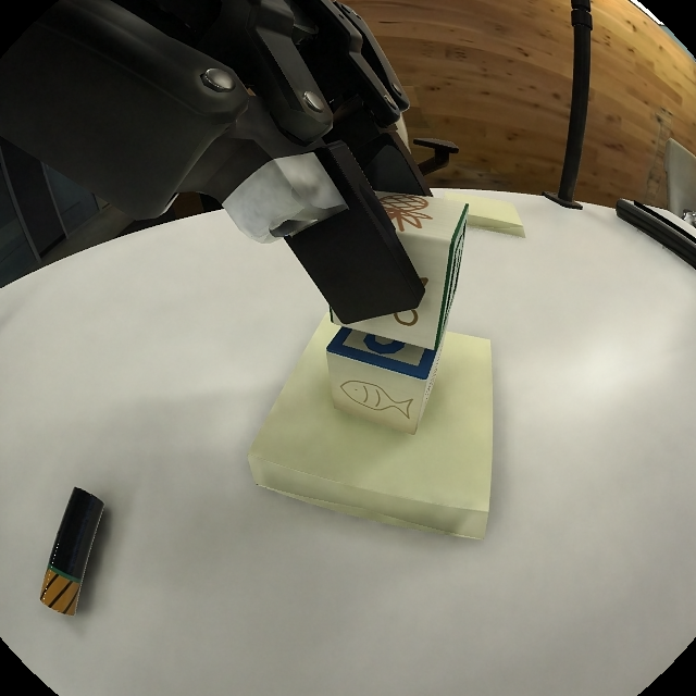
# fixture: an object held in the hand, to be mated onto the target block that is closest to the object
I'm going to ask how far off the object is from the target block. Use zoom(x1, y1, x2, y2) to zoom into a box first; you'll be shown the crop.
zoom(260, 190, 520, 450)
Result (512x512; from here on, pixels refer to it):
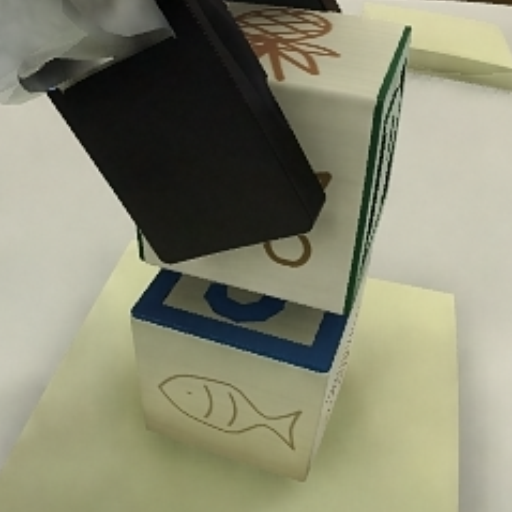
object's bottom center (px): [273, 228]
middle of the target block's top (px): [260, 275]
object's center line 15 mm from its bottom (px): [278, 138]
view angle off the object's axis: 54°
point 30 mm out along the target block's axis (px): [268, 88]
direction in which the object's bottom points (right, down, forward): [0.06, 0.72, 0.69]
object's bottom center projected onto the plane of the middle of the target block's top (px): [271, 262]
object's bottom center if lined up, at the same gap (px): [262, 241]
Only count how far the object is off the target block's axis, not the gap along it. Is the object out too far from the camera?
Yes
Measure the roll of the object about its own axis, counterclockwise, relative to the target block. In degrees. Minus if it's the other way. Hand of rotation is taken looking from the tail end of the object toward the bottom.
0
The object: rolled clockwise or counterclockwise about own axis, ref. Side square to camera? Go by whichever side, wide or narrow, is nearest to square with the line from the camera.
clockwise
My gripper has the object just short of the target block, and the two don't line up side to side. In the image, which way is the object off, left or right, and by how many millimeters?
Right, 1.6 mm
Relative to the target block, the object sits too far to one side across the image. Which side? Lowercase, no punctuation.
right
